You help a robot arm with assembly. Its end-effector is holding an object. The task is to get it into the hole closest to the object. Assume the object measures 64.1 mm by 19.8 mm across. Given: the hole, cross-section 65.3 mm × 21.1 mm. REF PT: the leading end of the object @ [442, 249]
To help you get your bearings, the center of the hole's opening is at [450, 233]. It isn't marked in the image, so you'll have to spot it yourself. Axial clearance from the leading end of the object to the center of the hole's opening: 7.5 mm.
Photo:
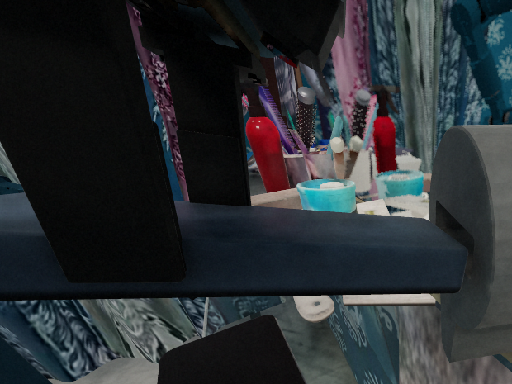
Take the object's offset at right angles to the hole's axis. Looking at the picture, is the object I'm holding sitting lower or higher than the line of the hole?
lower
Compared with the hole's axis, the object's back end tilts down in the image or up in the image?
Up
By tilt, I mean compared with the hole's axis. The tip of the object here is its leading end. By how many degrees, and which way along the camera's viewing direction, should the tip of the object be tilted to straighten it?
7° toward the camera
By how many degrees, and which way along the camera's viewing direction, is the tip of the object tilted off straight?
7° away from the camera
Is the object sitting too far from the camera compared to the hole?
No
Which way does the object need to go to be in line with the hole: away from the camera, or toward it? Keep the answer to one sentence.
It needs to go away from the camera.
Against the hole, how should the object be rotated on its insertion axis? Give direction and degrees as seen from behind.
Clockwise 7°
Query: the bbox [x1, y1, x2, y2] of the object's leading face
[423, 218, 471, 292]
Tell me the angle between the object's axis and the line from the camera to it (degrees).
69°
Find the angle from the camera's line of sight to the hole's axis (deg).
73°
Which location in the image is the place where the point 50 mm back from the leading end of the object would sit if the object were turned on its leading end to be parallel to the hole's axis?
[342, 258]
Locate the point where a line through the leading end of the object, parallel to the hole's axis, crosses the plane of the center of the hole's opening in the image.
[456, 247]
